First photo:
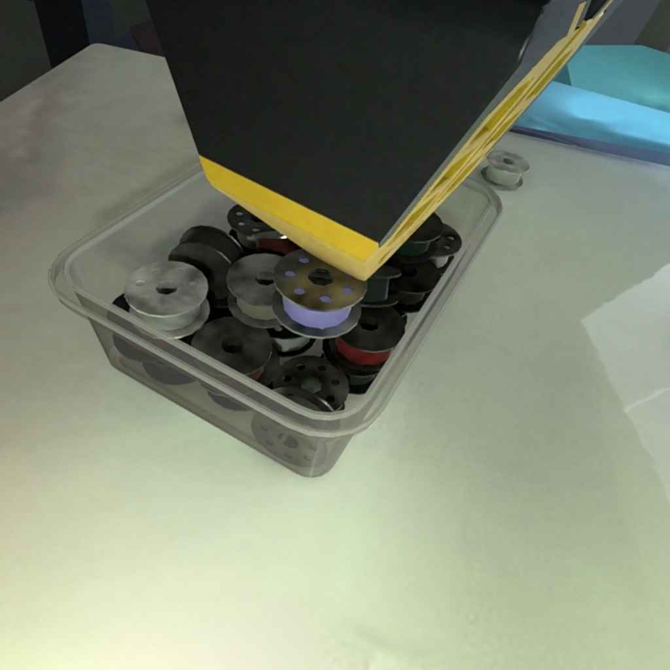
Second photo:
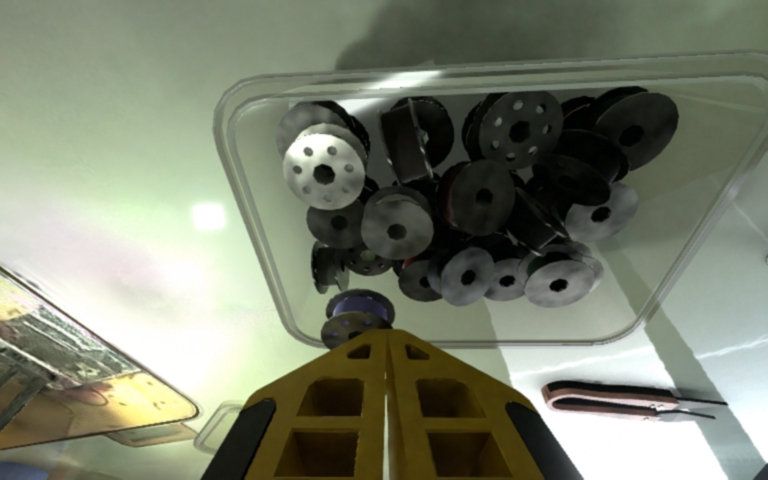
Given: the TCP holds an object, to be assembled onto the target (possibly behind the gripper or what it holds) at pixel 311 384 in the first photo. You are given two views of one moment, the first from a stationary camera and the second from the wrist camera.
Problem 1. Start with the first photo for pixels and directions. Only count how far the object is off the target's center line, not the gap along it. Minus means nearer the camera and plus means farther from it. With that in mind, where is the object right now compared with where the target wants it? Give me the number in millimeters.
+1 mm
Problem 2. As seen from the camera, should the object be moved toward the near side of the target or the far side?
near
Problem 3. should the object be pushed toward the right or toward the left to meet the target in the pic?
toward the right
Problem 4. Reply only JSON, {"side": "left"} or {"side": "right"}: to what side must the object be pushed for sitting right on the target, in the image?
{"side": "right"}
